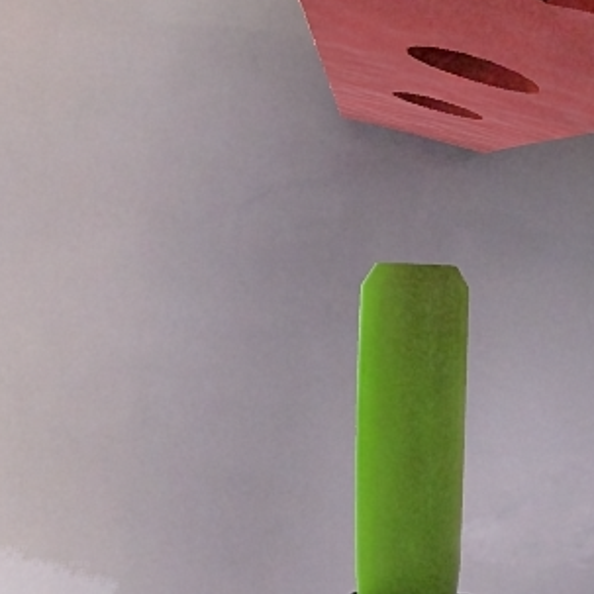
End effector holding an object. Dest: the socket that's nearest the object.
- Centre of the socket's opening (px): (474, 69)
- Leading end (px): (416, 264)
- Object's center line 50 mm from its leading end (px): (408, 574)
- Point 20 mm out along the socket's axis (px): (437, 194)
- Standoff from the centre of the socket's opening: 30.6 mm
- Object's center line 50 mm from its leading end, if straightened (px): (348, 544)
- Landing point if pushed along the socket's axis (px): (474, 64)
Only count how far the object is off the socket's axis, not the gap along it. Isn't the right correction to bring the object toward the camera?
No
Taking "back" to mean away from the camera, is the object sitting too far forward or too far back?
too far forward
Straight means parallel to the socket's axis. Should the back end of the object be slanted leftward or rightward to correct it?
It should be slanted leftward.
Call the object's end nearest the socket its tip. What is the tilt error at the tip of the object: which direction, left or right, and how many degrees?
Left, 13°
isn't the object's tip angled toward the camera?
no
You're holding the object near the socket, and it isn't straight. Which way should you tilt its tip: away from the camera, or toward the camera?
toward
